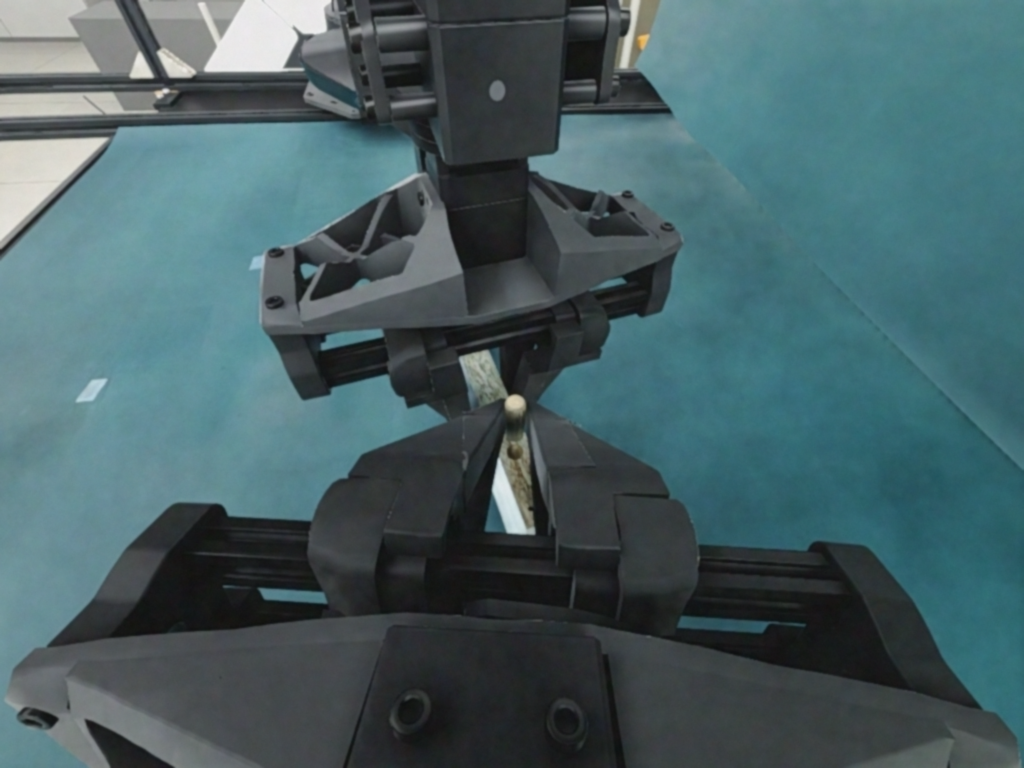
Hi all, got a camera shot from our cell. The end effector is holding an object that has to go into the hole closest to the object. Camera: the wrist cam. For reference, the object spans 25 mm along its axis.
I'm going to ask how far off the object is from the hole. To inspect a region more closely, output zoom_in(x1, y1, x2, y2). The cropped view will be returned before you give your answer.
zoom_in(450, 370, 560, 480)
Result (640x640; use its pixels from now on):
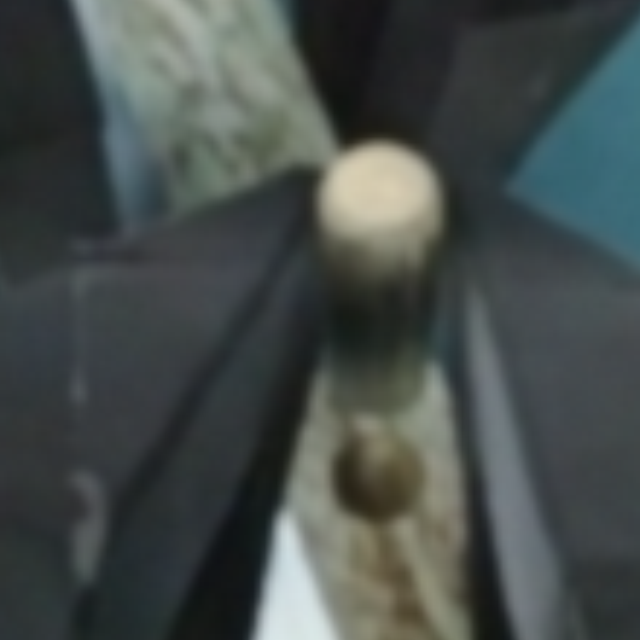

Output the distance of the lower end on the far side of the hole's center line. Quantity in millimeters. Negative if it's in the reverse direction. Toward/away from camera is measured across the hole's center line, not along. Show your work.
Lower end at (376, 385), hole at (378, 475)
Gap along the axis ≈ 16.9 mm
Pushed straight in, it lands at (368, 501)
Its miss has a component of 26.7 px nearer to the camera
Scale that way ≈ 11.37 px/mm
Offset = 26.7 / 11.37 = 2.3 mm
So: -2.3

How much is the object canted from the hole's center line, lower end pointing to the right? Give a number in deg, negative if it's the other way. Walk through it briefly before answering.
Lower end at (376, 385)
20 mm back along its center line: (380, 224)
If it were straight, that would be at (387, 224)
The difference has a component of 6.7 px to the left
At about 15.26 px/mm, that's 6.7 / 15.26 = 0.4 mm
Its upper end leans asin(0.4 / 20) = 1° that way, so its lower end points to the right
So: 1

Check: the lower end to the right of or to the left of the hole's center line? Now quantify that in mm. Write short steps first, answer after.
Lower end at (376, 385), hole at (378, 475)
Gap along the axis ≈ 16.9 mm
Pushed straight in, it lands at (368, 501)
Its miss has a component of 8.7 px to the left
Scale that way ≈ 12.9 px/mm
Offset = 8.7 / 12.9 = 0.7 mm
So: left, 0.7 mm

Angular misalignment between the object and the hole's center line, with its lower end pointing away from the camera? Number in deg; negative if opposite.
0
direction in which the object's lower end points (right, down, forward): [-0.01, 0.63, 0.78]
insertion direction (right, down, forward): [-0.03, 0.63, 0.78]
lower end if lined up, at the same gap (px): (387, 359)
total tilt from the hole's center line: 1°
